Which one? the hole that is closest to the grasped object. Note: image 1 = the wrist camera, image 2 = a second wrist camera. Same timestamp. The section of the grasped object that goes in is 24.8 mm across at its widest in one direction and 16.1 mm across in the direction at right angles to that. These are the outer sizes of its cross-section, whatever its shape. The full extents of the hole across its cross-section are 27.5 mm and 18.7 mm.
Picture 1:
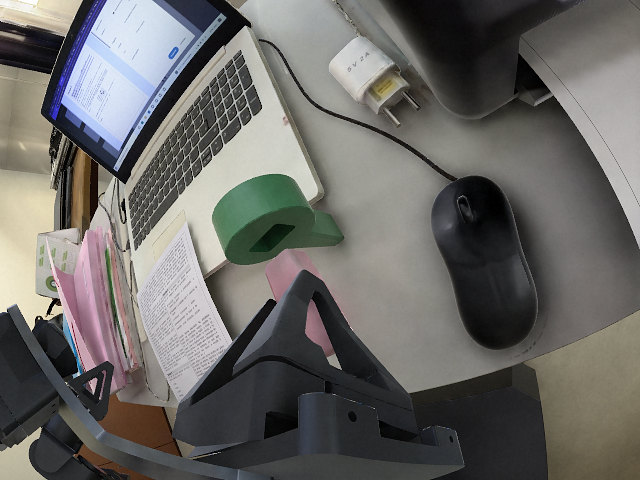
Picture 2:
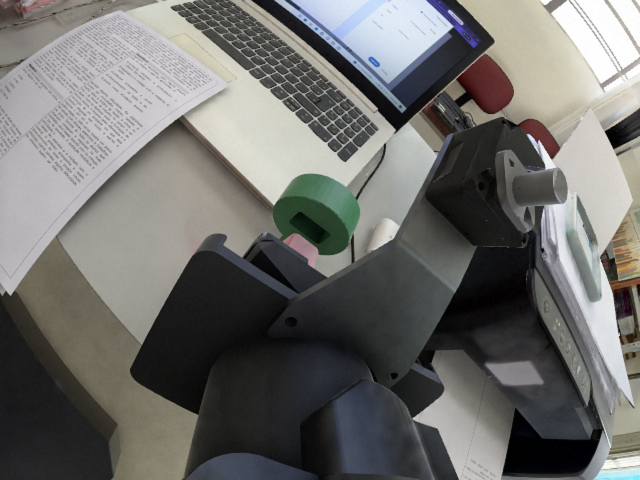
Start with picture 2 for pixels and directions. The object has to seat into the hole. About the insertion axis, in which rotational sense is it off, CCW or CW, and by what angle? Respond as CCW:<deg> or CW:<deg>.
CW:3.4
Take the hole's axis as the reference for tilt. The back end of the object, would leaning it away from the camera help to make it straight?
Yes
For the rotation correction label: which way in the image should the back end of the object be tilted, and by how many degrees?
Left, 3.7°
